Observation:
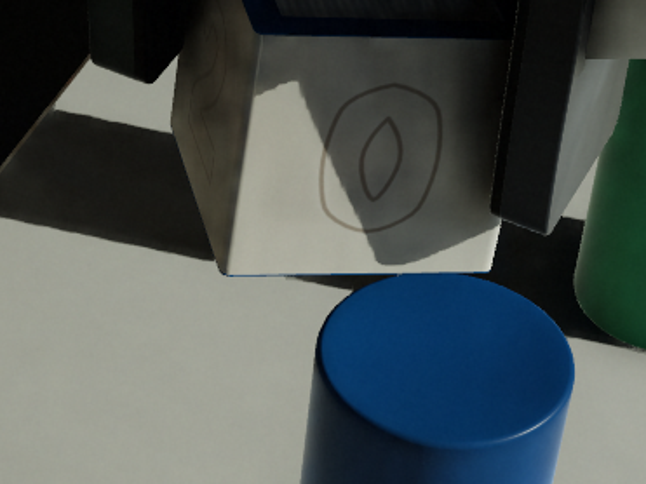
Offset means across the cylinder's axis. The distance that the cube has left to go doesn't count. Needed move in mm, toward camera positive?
6.5 mm
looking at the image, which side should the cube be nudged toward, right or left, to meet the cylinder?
right
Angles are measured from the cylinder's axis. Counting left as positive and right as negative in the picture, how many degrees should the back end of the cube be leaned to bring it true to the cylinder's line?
3°
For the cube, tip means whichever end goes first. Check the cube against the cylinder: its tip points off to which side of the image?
Left
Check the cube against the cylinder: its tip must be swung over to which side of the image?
Right
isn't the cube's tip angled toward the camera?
yes
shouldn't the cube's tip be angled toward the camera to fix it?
no
